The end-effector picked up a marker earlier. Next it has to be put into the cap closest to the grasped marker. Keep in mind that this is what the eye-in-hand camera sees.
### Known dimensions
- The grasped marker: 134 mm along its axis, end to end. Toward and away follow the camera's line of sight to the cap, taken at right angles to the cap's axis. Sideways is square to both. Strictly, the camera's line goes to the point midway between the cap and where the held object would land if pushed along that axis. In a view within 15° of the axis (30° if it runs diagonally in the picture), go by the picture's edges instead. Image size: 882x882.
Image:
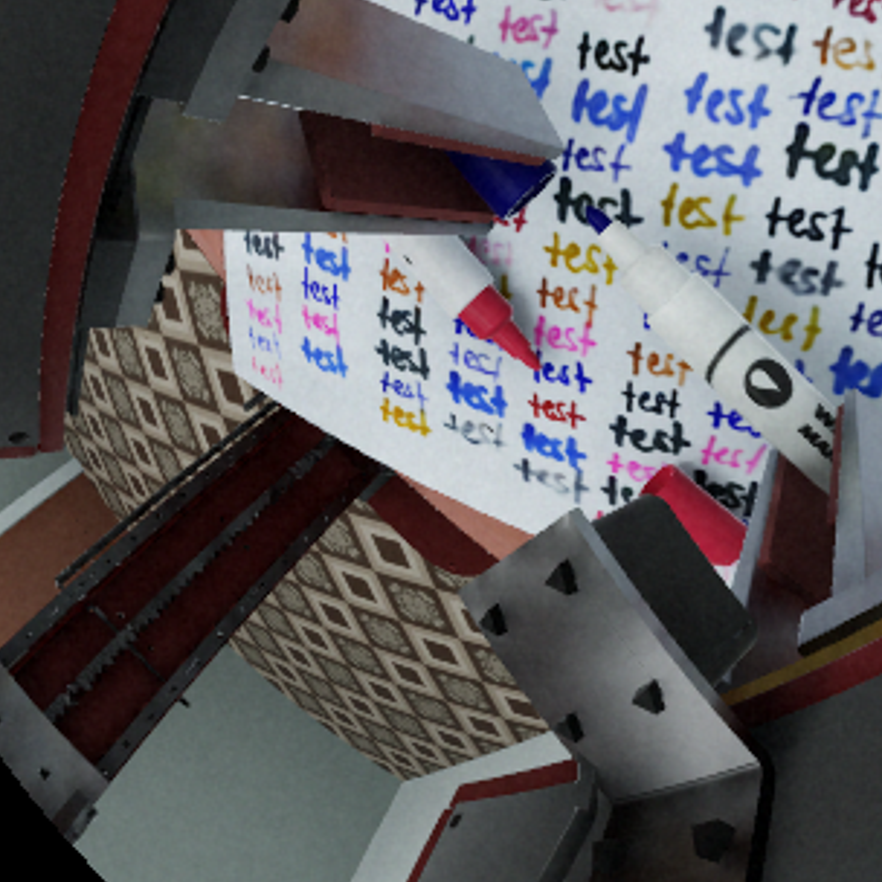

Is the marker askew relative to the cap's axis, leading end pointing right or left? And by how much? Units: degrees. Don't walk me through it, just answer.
0°
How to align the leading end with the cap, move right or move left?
left
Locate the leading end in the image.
[585, 206]
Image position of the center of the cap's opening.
[531, 195]
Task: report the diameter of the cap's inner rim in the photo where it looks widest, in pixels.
64 px
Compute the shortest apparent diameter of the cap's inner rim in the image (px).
8 px
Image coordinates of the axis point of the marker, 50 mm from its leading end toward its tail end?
[744, 369]
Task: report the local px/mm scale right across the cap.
4.8
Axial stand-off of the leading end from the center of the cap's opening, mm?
9.2 mm
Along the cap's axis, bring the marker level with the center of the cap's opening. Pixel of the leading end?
[557, 175]
